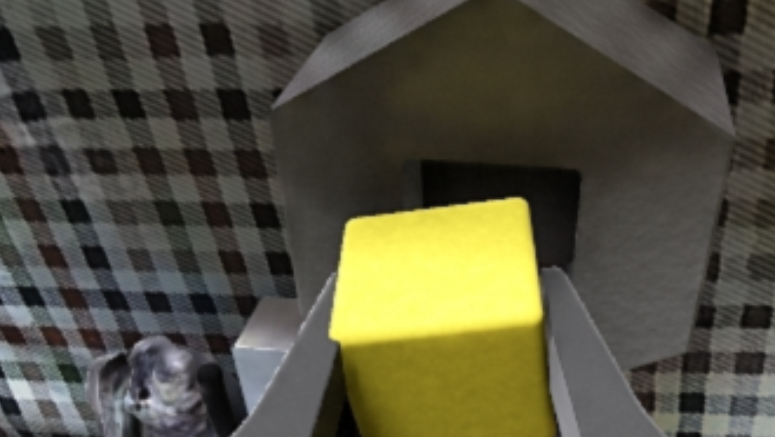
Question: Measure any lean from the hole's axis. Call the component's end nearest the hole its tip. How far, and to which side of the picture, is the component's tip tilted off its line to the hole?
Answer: 9.3° to the left
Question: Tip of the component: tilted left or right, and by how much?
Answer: Left by 9.3°
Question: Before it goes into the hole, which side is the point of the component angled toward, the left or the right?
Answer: It's angled toward the left.
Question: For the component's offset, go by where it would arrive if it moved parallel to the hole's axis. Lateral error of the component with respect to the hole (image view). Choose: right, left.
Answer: Left
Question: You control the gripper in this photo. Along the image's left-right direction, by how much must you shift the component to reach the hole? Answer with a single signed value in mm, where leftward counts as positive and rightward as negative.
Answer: -5.1 mm
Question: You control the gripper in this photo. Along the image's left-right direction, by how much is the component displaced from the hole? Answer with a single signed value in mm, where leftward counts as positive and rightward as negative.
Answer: +5.1 mm
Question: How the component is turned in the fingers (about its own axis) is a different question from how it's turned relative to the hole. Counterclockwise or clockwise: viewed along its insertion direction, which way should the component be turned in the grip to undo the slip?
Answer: It should be turned clockwise in the grip.
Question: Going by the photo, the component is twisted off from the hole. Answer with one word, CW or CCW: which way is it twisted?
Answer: CCW
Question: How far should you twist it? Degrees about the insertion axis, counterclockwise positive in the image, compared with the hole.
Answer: -7.8
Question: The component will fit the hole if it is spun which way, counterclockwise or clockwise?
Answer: clockwise
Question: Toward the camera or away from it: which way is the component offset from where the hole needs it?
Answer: Toward
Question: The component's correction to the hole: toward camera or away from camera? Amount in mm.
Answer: Away from camera, 4.0 mm.
